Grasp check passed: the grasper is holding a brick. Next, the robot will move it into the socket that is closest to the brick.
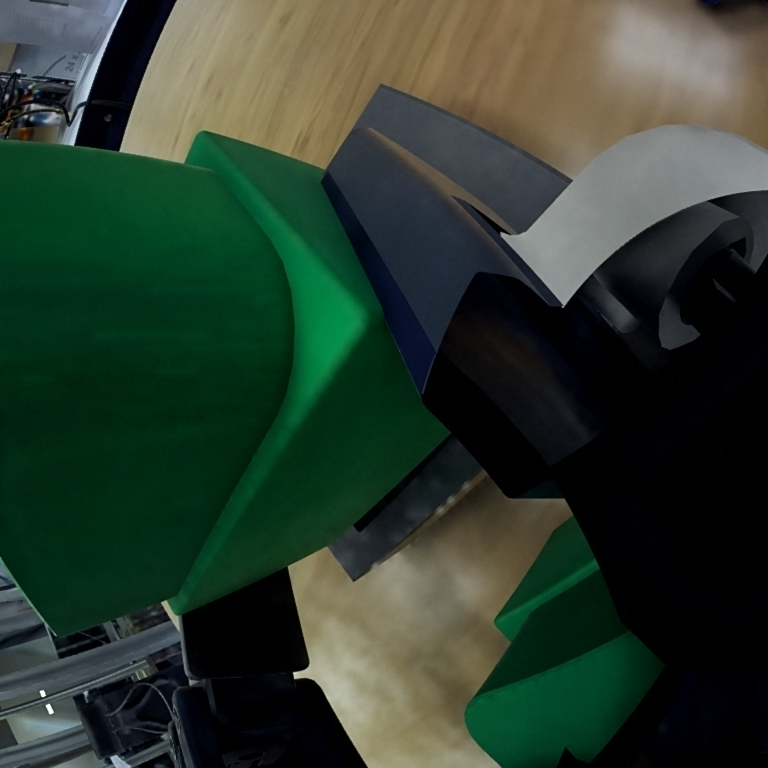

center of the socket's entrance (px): [386, 390]
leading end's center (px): [362, 399]
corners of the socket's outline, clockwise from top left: [420, 211], [554, 319], [359, 533], [286, 432]
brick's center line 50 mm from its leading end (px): [61, 455]
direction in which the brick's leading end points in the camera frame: [0.61, -0.10, 0.79]
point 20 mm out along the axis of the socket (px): [313, 404]
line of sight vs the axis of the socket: 38°
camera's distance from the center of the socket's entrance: 8.1 cm
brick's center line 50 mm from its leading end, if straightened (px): [61, 458]
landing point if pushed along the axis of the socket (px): [395, 392]
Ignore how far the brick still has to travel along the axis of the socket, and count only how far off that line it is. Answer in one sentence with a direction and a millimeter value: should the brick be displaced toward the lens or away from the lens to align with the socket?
It should be displaced 2 mm away from the lens.
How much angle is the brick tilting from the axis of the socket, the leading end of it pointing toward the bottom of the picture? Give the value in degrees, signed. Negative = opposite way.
0
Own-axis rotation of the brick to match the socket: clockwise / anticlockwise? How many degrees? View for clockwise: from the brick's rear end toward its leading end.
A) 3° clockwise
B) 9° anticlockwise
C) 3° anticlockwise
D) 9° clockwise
C
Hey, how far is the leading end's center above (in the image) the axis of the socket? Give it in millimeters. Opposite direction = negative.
-1
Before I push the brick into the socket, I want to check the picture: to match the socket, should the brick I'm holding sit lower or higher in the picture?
higher
